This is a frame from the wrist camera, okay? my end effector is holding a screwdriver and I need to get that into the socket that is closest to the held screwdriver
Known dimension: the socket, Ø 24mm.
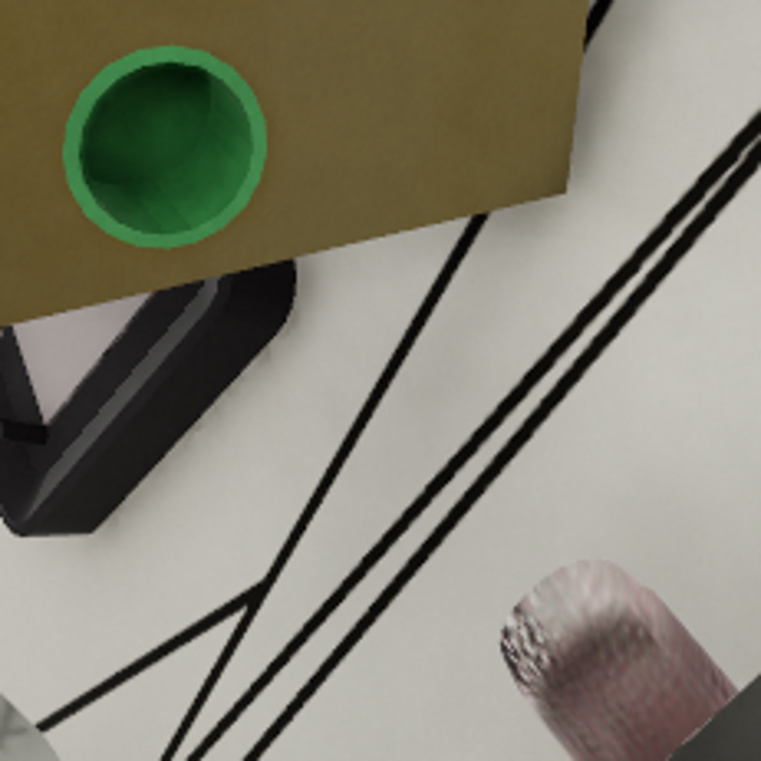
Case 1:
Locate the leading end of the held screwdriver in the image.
(549, 597)
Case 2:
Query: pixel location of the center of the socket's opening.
(169, 152)
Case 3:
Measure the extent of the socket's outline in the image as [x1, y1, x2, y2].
[78, 61, 253, 235]
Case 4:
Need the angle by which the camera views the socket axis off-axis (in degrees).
37°
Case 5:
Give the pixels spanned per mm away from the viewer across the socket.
7.0
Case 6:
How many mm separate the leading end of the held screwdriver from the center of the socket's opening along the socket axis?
91.9 mm
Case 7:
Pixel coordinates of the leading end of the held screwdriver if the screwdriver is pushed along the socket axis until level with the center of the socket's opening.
(170, 153)
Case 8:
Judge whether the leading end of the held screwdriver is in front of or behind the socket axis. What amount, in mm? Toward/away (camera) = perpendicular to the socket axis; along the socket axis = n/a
Behind, 0.2 mm
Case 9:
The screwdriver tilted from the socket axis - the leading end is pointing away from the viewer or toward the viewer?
Toward
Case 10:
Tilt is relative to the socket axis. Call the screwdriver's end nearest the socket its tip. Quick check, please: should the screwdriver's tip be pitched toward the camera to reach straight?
No
